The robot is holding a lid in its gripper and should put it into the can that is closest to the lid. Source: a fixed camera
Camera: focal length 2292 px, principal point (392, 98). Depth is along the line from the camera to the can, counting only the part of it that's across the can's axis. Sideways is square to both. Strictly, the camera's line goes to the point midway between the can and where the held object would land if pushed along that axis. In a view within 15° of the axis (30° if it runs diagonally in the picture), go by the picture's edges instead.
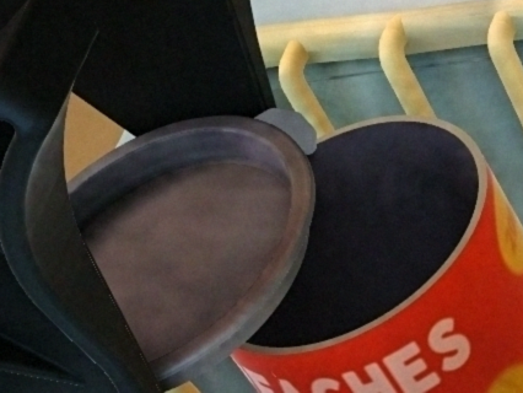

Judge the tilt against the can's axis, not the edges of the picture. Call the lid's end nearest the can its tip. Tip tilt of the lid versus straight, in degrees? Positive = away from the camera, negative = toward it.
+2°
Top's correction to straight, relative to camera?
2° away from the camera.
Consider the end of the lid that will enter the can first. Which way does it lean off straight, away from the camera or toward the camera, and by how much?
Away from the camera, 2°
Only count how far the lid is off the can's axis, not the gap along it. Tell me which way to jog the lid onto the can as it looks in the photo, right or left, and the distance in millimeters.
Right, 31 millimeters
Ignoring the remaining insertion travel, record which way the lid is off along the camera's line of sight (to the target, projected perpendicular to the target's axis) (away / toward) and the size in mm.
Toward, 8 mm
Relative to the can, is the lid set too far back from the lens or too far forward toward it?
Too far forward toward the lens, 8 mm.
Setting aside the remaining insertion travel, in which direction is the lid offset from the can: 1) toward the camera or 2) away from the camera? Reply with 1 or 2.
1
